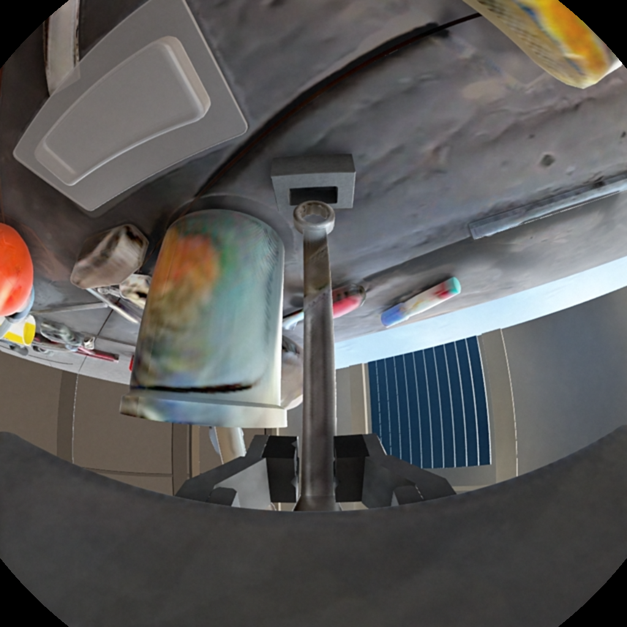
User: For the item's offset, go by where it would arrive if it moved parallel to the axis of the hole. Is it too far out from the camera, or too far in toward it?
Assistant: Too far out from the camera, 5.9 mm.
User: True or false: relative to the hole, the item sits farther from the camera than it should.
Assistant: True
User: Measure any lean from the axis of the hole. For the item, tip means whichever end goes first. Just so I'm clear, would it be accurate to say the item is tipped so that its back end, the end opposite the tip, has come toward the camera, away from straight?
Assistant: Yes
